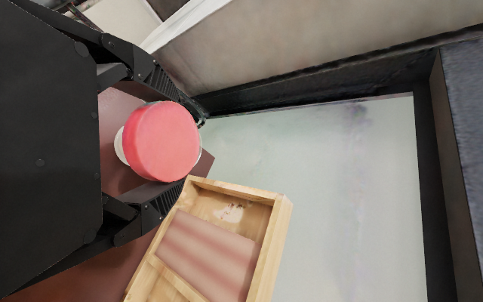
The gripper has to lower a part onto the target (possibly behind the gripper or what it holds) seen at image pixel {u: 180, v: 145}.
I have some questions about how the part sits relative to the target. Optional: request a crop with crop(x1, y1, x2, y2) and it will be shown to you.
crop(0, 0, 270, 270)
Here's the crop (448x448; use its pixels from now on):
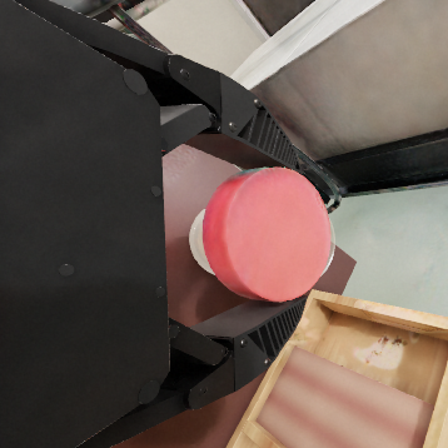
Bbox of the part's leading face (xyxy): [202, 169, 313, 299]
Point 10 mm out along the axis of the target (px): (307, 242)
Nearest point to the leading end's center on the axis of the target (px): (316, 242)
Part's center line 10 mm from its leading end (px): (282, 235)
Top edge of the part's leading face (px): (268, 170)
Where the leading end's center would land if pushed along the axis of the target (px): (251, 234)
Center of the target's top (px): (298, 241)
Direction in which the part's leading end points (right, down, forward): [-0.91, -0.02, 0.41]
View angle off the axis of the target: 32.7°
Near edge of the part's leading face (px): (201, 232)
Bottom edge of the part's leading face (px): (269, 298)
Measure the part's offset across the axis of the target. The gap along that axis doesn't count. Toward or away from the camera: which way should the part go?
Away from the camera
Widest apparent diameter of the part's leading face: 131 px
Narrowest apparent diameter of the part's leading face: 110 px
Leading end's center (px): (269, 235)
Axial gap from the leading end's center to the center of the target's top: 20 mm
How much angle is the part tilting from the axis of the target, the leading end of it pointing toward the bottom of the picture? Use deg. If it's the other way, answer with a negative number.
1.0
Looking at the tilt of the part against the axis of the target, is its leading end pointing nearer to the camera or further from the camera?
Nearer
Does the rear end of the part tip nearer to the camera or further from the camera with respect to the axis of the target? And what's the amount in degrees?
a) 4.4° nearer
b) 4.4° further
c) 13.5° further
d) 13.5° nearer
c
